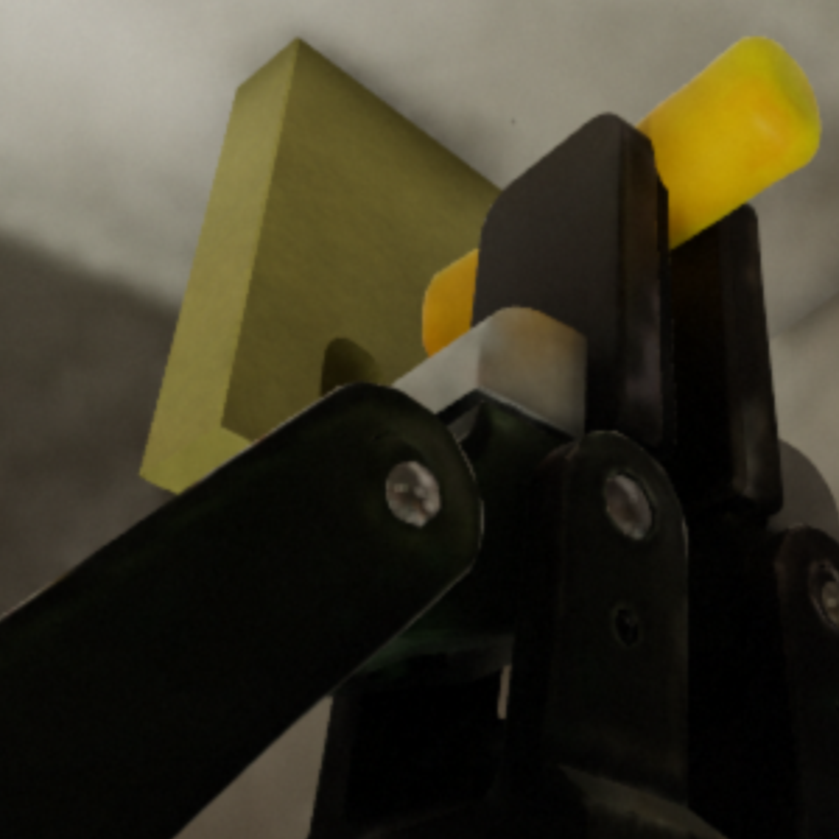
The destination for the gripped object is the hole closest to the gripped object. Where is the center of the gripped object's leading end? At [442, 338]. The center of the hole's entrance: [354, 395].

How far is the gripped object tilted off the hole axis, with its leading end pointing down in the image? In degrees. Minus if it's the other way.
3.3
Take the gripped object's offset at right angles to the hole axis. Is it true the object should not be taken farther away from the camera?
No
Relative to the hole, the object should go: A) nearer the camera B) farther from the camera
B
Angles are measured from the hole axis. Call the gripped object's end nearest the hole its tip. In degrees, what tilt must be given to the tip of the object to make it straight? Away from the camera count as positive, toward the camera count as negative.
-4.9°
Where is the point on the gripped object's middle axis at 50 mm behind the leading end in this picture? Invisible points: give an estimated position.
[772, 103]
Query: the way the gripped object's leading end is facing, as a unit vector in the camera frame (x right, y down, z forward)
[-0.67, 0.50, 0.55]
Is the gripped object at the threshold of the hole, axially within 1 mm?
no
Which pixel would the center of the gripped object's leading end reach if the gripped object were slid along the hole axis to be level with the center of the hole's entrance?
[311, 418]
